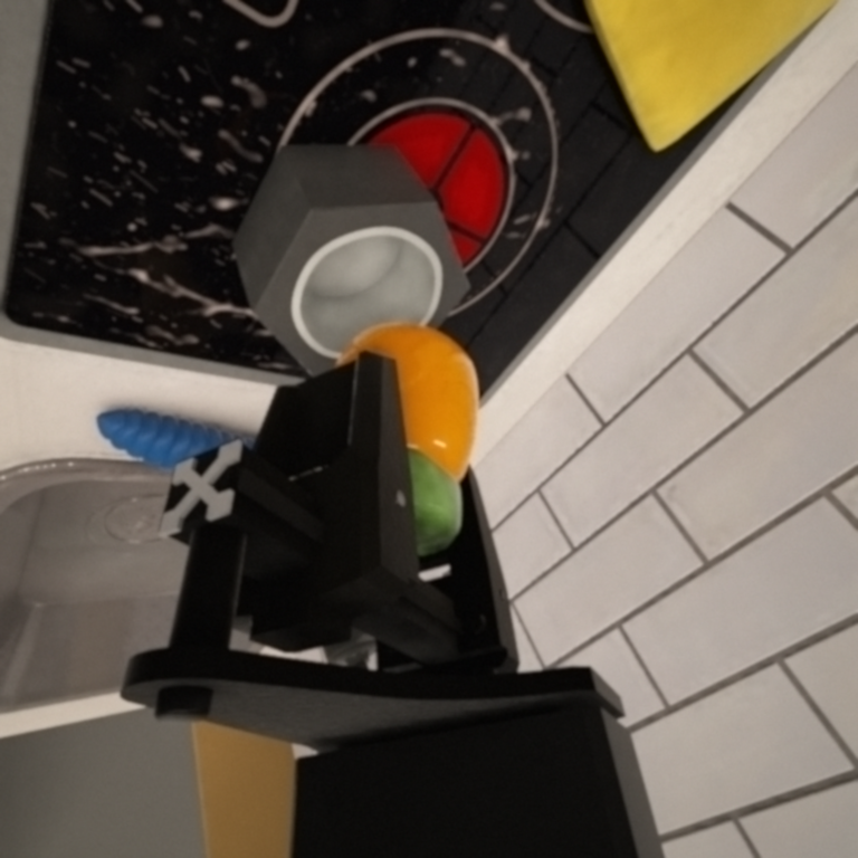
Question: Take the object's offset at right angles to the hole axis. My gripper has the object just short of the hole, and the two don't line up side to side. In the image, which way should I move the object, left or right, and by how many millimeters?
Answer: Left, 2.2 mm

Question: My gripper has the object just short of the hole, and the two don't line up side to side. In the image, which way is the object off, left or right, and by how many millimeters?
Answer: Right, 2.2 mm

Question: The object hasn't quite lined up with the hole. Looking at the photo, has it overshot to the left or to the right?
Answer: It has overshot to the right.

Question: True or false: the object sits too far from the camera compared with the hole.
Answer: True

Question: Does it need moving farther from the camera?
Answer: No.

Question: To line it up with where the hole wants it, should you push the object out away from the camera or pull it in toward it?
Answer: Pull in

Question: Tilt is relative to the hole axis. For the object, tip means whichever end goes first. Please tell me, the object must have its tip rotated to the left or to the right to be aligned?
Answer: To the left.

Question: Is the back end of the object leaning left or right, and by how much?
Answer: Left, 28°
